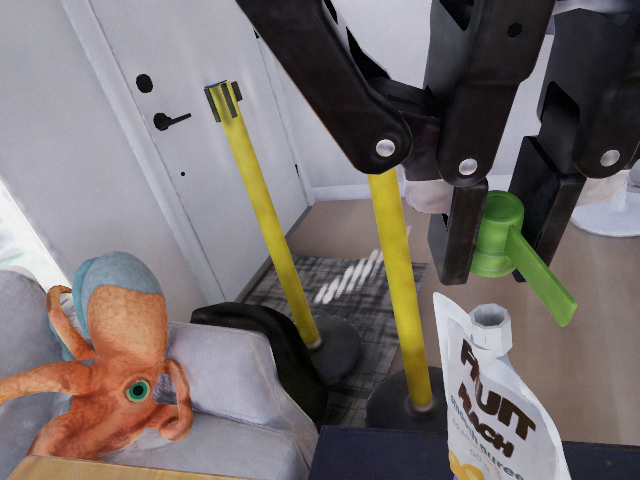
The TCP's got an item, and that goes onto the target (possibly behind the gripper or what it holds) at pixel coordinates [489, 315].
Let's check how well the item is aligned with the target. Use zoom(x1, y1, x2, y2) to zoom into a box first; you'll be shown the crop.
zoom(370, 150, 610, 390)
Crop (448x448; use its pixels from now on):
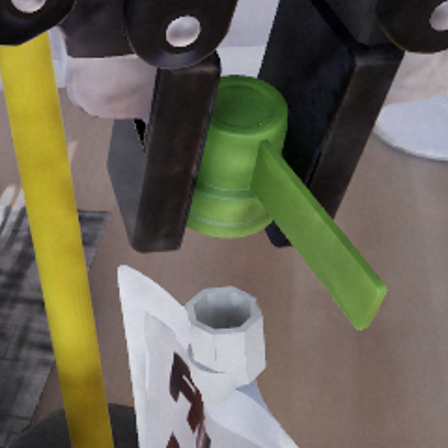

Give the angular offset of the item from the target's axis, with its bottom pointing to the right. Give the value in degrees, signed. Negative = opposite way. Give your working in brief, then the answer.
Bottom at (219, 194)
20 mm back along its center line: (238, 102)
If it were straight, that would be at (209, 83)
The difference has a component of 26.5 px to the right
At about 7.4 px/mm, that's 26.5 / 7.4 = 3.6 mm
Its back end leans asin(3.6 / 20) = 10° that way, so its bottom points to the left
Answer: -10

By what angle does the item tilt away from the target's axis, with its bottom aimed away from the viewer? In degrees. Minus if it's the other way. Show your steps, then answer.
If it were straight, the item would be seen about 55° from end-on
It's seen about 41° from end-on
Its back end leans 55 - 41 = 14° toward the viewer, so its bottom points away from the viewer
Answer: 14

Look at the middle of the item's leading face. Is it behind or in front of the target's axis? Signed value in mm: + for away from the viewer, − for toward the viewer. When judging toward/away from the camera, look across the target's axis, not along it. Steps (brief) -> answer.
Bottom at (219, 194), target at (223, 309)
Gap along the axis ≈ 23.2 mm
Pushed straight on, it lands at (229, 304)
Its miss has a component of 5.2 px away from the viewer
Scale that way ≈ 3.95 px/mm
Offset = 5.2 / 3.95 = 1.3 mm
Answer: 1.3

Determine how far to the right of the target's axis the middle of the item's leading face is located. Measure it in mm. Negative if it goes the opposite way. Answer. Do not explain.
1.1

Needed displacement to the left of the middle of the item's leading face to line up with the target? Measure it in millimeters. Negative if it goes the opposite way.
1.1

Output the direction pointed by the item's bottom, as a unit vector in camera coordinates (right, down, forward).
[0.13, 0.67, 0.73]
